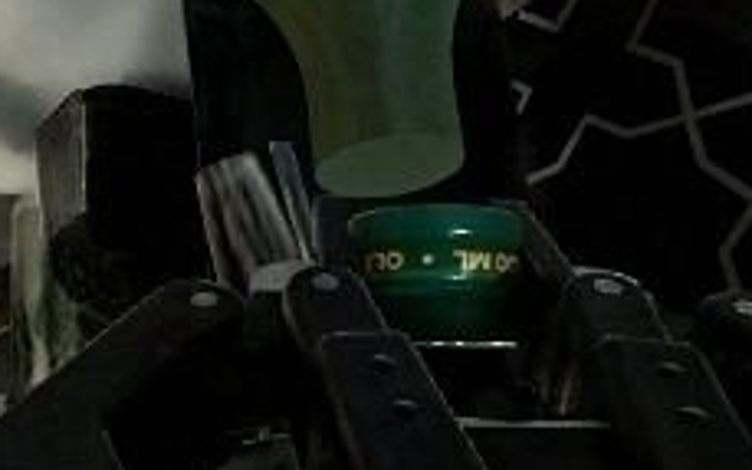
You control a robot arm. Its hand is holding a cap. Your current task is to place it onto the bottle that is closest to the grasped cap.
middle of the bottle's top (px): (389,168)
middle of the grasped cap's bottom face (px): (432,219)
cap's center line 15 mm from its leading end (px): (431,300)
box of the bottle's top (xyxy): [315, 134, 464, 197]
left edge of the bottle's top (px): (315,180)
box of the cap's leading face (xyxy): [347, 203, 521, 232]
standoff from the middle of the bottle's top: 5.2 mm
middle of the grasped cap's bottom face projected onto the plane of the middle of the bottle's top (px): (428,193)
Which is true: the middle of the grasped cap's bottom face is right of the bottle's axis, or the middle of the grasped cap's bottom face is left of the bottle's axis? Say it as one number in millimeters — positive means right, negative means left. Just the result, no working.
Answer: 6.2
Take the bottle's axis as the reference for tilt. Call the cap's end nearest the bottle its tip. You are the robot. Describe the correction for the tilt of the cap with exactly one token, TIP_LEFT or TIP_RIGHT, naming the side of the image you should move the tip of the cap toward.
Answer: TIP_LEFT
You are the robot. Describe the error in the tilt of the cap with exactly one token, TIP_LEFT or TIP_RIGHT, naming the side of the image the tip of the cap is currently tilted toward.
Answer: TIP_RIGHT
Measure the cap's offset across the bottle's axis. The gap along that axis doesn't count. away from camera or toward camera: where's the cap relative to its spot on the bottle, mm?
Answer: away from camera, 14.1 mm
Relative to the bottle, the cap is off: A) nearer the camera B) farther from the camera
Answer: B
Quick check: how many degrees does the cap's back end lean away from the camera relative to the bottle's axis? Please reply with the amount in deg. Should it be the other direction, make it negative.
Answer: 9.8
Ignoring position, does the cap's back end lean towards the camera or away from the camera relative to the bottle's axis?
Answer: away
